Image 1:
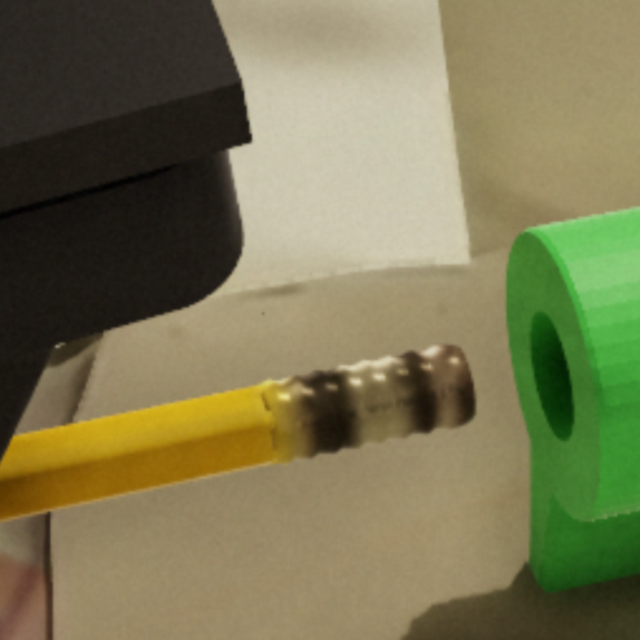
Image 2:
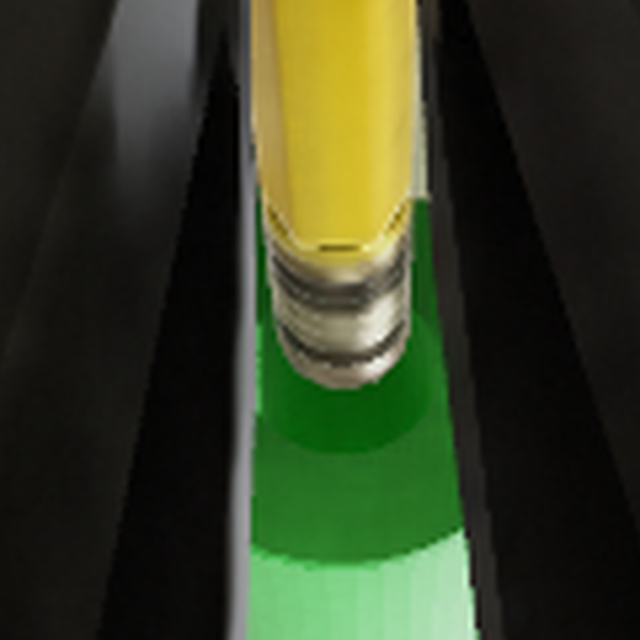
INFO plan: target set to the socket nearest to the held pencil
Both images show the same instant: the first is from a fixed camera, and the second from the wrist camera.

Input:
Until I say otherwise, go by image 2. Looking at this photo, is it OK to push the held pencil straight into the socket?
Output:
Yes. It's lined up and straight, so slide it straight in.
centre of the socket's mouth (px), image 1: (551, 376)
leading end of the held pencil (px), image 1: (463, 382)
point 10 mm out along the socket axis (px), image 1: (449, 396)
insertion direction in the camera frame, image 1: [0.93, -0.19, 0.31]
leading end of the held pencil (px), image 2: (343, 334)
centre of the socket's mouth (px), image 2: (342, 366)
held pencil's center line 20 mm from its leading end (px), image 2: (335, 178)
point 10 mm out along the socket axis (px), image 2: (340, 303)
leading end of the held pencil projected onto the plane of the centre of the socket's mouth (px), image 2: (345, 387)
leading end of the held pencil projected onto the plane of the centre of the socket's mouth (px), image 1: (552, 365)
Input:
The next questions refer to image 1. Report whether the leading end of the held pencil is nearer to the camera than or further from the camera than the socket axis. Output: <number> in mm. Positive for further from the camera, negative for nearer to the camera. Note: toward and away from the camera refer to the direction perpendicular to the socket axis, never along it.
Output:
-1.1
